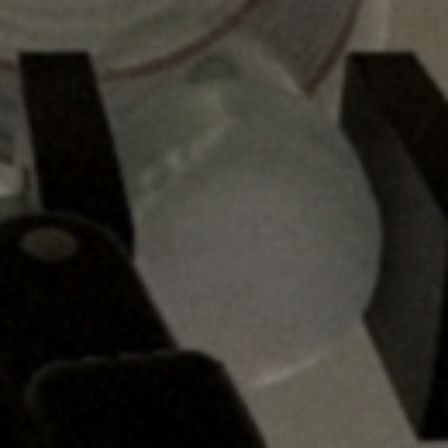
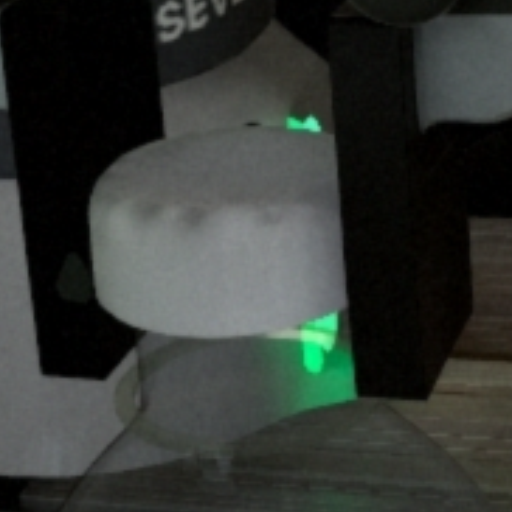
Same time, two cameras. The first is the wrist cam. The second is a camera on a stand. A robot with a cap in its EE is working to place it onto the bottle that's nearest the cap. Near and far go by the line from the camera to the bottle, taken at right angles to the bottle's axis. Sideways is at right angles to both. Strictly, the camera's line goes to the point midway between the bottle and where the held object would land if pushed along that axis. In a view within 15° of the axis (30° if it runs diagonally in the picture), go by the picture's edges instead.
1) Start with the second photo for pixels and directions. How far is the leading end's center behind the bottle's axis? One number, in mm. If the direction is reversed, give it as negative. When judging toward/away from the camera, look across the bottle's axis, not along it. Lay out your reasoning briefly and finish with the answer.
The second photo: leading end at x=240, y=277, bottle at x=243, y=291
The first photo: leading end at x=218, y=212, bottle at x=211, y=183
Let g be the gap along the axis, d the offset away from the second photo's camera, and s the offset to the right in the second photo
s ≈ -0.2 mm
In the second photo it looks 1.4 mm out along the axis: 0.91 g + 0.41 d = 1.4
In the first photo it looks 2.8 mm out along the axis: 0.5 g - 0.87 d + 0.02 s = 2.8
Solving: g = 2.4 mm, d = -1.9 mm
Answer: -1.9
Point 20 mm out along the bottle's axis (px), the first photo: x=250, y=291
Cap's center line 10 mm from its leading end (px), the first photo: x=236, y=264
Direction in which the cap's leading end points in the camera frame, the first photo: [-0.02, -0.34, 0.94]
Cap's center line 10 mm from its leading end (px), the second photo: x=231, y=182
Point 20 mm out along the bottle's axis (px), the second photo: x=227, y=102
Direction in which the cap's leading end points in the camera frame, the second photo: [0.07, 0.96, 0.26]
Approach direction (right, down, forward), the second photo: [0.07, 0.96, 0.27]
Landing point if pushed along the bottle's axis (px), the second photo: x=242, y=298
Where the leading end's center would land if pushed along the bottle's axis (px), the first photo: x=214, y=200
